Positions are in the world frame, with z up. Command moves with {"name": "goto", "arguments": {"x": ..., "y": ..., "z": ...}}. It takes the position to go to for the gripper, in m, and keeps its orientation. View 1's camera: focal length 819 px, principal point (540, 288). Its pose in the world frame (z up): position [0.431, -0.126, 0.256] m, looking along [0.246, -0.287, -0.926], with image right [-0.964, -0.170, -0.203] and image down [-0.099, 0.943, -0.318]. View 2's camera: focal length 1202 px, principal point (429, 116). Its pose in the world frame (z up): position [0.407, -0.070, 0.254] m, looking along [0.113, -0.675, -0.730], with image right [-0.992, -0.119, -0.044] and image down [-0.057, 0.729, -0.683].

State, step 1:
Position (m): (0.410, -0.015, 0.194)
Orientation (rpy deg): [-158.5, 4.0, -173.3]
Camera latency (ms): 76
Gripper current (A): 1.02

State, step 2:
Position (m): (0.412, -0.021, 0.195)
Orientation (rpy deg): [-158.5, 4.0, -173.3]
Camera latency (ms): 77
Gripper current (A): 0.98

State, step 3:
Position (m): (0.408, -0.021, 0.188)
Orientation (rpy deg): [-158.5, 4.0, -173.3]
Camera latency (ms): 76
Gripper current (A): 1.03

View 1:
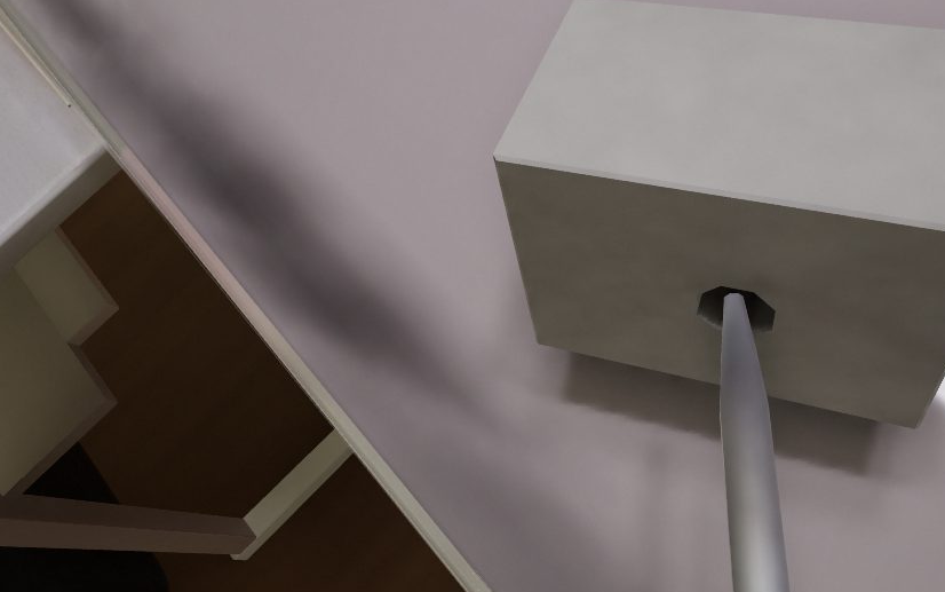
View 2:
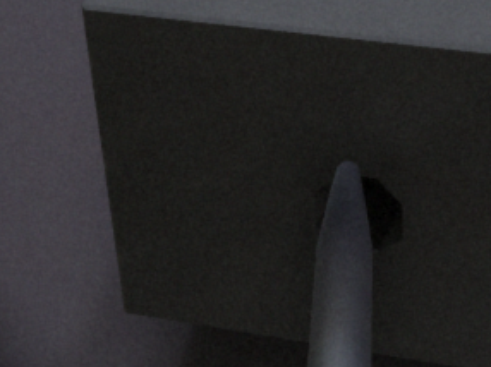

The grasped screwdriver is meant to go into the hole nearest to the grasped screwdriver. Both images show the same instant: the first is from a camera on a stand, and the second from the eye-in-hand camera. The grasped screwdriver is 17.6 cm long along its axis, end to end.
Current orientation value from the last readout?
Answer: [-158.5, 4.0, -173.3]
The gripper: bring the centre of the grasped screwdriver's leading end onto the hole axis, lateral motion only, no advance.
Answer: {"name": "goto", "arguments": {"x": 0.408, "y": -0.018, "z": 0.179}}
